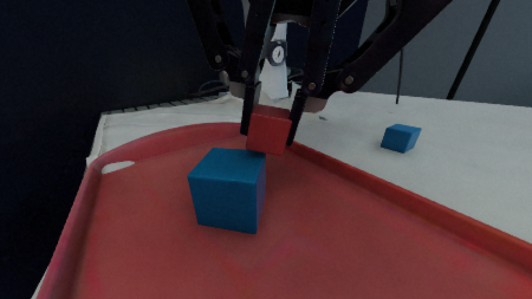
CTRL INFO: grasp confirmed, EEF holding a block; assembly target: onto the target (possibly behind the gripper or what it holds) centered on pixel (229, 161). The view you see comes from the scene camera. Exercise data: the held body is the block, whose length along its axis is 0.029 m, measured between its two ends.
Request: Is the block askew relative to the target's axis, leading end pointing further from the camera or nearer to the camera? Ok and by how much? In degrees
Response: 4° further
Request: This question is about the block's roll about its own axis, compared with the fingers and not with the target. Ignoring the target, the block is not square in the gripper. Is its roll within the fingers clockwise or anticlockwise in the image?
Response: Anticlockwise
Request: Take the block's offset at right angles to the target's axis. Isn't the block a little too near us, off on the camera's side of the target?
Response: No
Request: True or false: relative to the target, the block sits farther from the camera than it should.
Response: True
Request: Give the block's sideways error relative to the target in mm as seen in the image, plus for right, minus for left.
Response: +28 mm
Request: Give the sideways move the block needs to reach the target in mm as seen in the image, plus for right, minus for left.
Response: -28 mm
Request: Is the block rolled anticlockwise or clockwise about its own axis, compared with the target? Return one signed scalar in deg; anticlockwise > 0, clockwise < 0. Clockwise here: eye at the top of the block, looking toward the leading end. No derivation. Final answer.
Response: 6
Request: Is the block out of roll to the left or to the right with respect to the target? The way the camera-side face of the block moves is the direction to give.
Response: right
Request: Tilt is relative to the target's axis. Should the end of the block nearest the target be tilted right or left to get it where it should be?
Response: right
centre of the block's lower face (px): x=264, y=145
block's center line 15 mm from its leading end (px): x=268, y=128
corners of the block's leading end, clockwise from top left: x=249, y=135, x=281, y=141, x=282, y=157, x=244, y=149
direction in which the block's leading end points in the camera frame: [-0.12, 0.83, 0.55]
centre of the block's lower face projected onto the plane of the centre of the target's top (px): x=264, y=150
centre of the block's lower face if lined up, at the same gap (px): x=229, y=155
